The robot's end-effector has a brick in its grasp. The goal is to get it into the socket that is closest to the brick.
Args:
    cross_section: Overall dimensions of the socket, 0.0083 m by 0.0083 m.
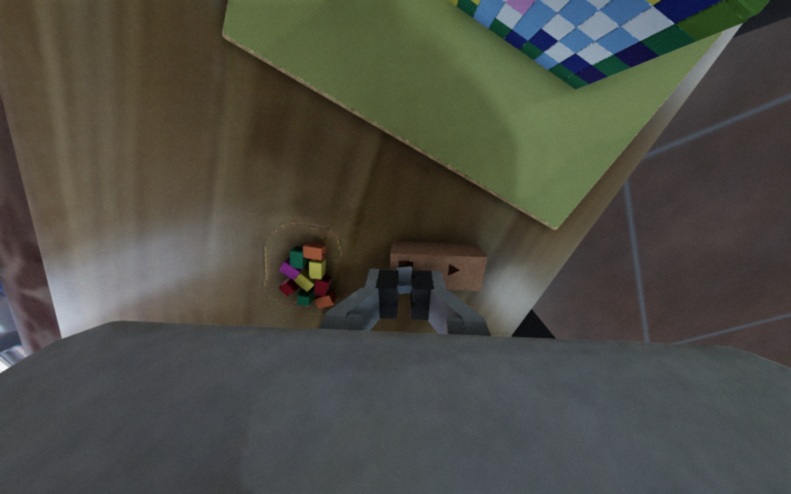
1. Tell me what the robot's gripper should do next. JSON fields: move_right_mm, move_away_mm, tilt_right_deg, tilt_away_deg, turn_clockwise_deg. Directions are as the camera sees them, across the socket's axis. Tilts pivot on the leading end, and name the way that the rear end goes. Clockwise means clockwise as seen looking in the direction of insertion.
{"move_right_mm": 0.1, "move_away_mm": 0.0, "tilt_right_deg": 1, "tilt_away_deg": -24, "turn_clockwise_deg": 12}
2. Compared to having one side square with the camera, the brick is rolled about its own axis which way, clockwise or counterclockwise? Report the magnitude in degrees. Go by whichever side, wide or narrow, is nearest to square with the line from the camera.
counterclockwise, 11 degrees
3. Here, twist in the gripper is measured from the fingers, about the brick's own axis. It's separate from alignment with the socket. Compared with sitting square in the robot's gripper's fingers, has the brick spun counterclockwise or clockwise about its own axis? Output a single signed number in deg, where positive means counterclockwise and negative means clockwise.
11
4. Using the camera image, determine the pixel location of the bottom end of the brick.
(405, 271)
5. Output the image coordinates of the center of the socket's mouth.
(405, 268)
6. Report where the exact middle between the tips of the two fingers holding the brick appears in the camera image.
(404, 279)
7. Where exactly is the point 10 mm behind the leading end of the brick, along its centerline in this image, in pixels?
(404, 287)
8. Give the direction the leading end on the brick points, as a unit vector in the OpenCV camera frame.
[0.05, -0.71, 0.70]
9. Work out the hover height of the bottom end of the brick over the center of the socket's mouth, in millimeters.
4.0 mm
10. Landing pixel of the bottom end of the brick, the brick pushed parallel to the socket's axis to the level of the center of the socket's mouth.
(405, 268)
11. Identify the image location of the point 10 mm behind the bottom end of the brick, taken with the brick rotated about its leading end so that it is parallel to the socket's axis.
(405, 281)
